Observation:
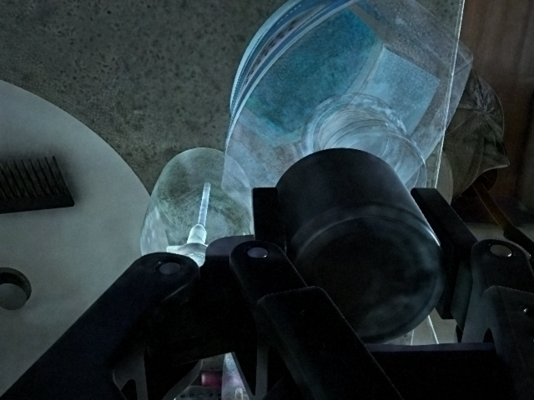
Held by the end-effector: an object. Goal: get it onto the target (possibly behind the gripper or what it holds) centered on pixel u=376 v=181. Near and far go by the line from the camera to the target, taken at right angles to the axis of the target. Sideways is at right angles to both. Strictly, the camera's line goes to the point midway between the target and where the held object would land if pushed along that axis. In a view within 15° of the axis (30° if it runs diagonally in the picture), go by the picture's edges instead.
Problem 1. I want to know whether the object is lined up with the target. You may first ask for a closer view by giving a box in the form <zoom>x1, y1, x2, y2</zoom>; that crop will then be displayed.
<zoom>220, 60, 520, 360</zoom>
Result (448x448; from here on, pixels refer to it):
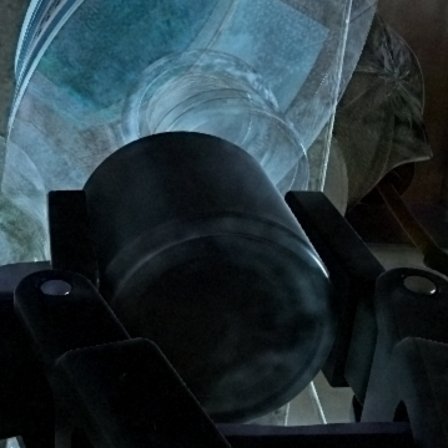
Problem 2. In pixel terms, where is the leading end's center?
(176, 226)
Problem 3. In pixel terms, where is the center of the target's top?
(234, 181)
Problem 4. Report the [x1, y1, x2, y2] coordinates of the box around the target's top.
[157, 108, 310, 250]
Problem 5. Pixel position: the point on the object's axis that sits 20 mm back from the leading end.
(193, 269)
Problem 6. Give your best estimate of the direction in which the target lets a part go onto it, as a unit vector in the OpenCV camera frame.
[-0.04, -0.39, 0.92]
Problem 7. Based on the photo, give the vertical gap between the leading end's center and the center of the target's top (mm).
18.8
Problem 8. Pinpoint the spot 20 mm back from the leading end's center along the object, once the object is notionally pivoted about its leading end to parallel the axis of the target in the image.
(193, 269)
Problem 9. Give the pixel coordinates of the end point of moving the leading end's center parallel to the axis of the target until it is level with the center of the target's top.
(163, 192)
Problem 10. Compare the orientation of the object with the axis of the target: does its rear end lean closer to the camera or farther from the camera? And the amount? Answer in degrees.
0°
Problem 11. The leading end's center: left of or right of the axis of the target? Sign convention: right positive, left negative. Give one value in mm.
-15.1
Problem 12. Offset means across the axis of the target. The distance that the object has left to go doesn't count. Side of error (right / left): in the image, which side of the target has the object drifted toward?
Left
